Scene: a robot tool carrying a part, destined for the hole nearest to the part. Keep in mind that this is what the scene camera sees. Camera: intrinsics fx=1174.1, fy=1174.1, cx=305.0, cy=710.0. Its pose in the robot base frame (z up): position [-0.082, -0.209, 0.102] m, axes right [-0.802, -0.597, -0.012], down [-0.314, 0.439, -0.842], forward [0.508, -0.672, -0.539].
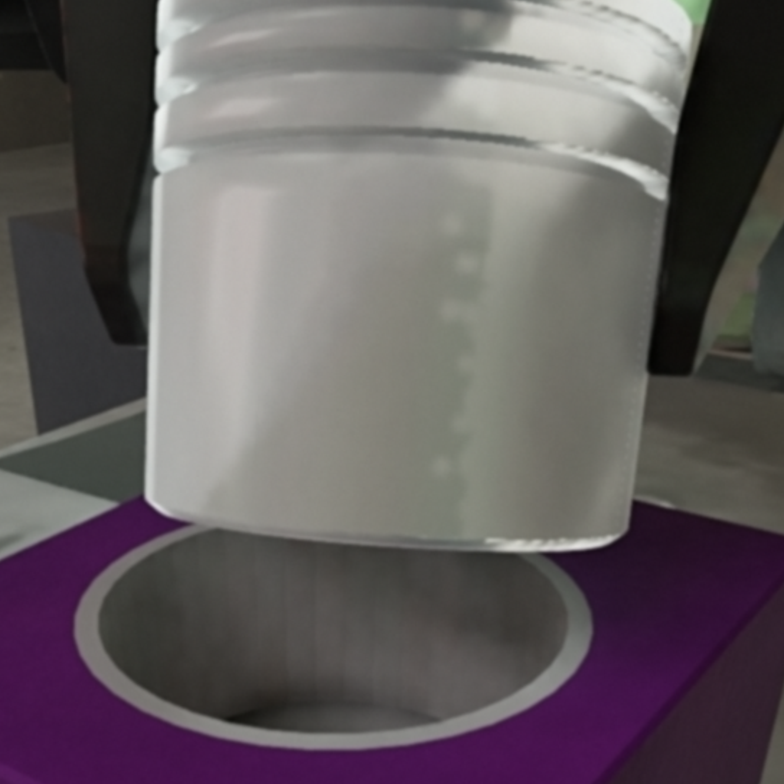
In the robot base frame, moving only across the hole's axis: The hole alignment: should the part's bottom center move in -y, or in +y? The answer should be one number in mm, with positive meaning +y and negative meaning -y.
2.8
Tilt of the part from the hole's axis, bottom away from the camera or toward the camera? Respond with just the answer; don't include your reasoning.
Toward
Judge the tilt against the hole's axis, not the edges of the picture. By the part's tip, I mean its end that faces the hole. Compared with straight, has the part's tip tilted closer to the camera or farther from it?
Closer to the camera.
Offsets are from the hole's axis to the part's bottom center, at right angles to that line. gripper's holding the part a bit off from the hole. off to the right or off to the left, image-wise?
to the right
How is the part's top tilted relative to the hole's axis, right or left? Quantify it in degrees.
Right, 3.4 degrees
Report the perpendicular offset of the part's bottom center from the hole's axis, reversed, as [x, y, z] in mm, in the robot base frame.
[4.0, 2.8, 0.0]
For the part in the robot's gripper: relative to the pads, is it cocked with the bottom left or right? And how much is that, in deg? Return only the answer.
Left, 0.2 degrees
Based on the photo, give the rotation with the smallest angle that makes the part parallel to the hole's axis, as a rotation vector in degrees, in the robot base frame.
[-17, -7, 0]
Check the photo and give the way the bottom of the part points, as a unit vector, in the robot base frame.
[-0.12, 0.29, -0.95]
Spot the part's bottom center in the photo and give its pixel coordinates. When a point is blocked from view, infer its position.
[383, 520]
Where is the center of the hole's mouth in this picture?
[332, 605]
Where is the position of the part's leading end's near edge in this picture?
[394, 548]
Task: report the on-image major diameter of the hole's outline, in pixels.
469 px
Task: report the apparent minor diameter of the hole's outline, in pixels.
221 px
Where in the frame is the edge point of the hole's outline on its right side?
[566, 607]
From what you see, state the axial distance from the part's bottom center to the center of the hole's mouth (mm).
9.0 mm
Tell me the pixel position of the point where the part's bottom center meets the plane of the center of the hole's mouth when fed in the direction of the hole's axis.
[380, 605]
